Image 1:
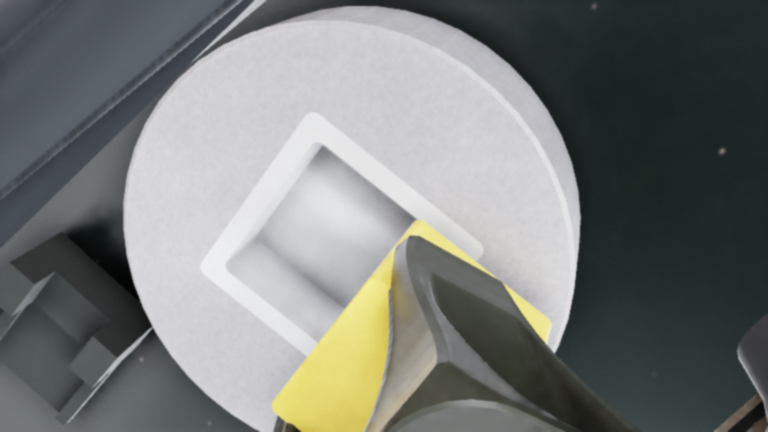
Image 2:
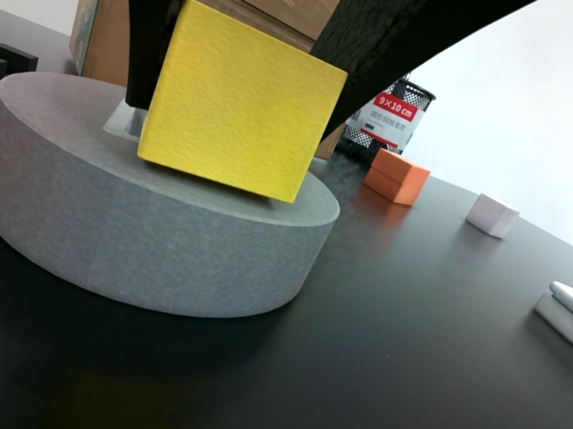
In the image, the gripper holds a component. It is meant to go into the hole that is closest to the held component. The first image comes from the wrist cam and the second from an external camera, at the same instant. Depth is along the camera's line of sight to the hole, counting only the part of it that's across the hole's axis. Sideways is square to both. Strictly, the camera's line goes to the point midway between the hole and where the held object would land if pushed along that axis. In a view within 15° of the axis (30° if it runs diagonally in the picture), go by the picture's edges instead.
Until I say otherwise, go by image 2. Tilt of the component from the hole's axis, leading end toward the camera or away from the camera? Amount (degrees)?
Toward, 2°
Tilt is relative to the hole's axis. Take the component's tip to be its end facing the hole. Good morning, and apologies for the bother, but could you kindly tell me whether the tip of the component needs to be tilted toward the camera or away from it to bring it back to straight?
Away
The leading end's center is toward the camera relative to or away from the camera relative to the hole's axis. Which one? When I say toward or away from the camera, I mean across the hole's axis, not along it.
Toward
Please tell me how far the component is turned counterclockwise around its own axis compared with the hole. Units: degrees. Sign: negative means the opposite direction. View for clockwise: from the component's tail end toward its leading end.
+1
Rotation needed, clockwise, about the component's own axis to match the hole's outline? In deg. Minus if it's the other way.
+1
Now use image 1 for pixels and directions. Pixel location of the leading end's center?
[435, 329]
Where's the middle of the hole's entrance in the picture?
[335, 259]
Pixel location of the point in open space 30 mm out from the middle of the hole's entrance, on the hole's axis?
[286, 321]
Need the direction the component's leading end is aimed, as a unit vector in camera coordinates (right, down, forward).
[0.28, -0.31, 0.91]
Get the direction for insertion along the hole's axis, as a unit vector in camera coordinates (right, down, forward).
[0.24, -0.32, 0.92]
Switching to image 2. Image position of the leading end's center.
[212, 161]
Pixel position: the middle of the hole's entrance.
[194, 140]
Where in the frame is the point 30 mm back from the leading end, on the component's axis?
[255, 41]
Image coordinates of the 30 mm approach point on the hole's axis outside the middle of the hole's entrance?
[230, 42]
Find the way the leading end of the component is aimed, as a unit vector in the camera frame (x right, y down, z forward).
[-0.38, 0.88, 0.28]
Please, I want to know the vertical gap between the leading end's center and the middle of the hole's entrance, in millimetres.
2.4 mm
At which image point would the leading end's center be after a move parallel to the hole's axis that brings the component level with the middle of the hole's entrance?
[209, 170]
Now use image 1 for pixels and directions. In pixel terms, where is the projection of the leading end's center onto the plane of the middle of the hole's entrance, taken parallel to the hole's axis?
[437, 323]
